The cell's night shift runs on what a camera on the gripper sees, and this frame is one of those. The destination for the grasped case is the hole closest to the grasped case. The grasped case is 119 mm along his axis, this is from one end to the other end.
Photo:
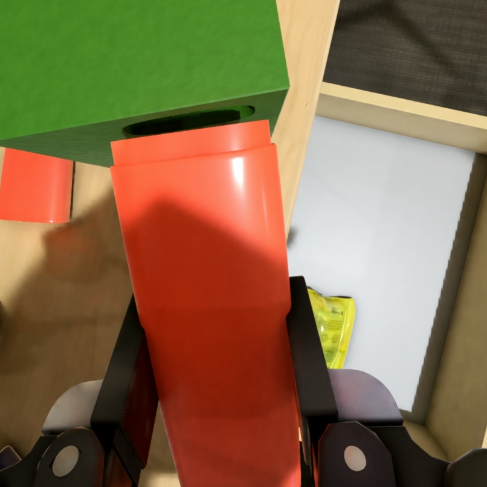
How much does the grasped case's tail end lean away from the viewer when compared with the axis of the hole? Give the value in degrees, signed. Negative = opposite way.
12
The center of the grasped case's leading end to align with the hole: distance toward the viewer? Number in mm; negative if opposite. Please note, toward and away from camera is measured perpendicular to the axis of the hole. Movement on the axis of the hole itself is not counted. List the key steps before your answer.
Leading end at (189, 130), hole at (189, 121)
Gap along the axis ≈ 8.3 mm
Pushed straight in, it lands at (184, 99)
Its miss has a component of 22.2 px toward the viewer
Scale that way ≈ 0.95 px/mm
Offset = 22.2 / 0.95 = 23.4 mm
Final answer: -23.4
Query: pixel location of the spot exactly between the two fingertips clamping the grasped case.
(221, 304)
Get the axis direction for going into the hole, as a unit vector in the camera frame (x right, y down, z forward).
[-0.14, -0.99, 0.07]
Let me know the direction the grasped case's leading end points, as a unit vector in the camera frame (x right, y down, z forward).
[-0.14, -0.98, -0.14]
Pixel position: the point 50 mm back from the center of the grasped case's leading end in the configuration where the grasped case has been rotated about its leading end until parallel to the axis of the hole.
(217, 328)
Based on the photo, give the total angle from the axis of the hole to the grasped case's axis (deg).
12°
